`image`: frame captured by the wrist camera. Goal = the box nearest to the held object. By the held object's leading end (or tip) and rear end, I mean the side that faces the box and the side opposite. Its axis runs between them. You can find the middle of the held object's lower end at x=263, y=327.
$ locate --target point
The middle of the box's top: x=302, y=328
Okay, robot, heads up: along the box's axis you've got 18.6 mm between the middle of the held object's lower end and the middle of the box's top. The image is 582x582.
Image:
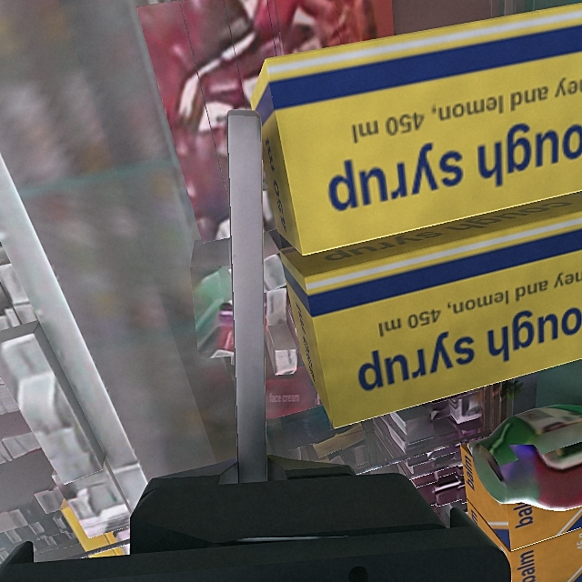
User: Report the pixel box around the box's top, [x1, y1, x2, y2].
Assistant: [278, 248, 334, 431]
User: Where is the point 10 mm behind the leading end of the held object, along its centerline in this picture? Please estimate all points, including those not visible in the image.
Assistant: x=240, y=328
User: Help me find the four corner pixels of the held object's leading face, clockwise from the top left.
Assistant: x=262, y=105, x=268, y=556, x=263, y=441, x=258, y=143
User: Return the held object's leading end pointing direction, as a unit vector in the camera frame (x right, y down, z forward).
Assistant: [1.00, -0.02, 0.10]
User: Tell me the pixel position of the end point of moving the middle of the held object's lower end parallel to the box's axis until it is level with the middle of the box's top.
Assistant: x=303, y=317
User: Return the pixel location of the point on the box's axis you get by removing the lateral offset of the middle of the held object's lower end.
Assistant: x=265, y=337
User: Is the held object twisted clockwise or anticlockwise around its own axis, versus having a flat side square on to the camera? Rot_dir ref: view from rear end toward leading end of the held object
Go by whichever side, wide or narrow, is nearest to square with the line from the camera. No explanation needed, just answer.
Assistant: clockwise
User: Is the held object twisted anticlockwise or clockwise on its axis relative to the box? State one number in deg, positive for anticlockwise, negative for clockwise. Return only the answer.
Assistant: 3
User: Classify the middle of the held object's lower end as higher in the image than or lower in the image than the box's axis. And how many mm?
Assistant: 4.8 mm higher
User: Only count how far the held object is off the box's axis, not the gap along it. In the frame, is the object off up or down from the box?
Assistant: up
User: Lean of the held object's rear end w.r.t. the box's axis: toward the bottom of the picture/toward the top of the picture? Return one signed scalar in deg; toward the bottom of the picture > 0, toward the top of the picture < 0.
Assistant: -12
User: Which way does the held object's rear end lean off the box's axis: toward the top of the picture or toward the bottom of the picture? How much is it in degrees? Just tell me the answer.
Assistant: 12° up
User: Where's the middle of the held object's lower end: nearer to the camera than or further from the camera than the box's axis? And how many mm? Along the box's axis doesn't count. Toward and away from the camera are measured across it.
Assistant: Hard to tell from this view: somewhere between 22.0 mm nearer and 4.0 mm nearer. I'd look again from closer, or from another side.
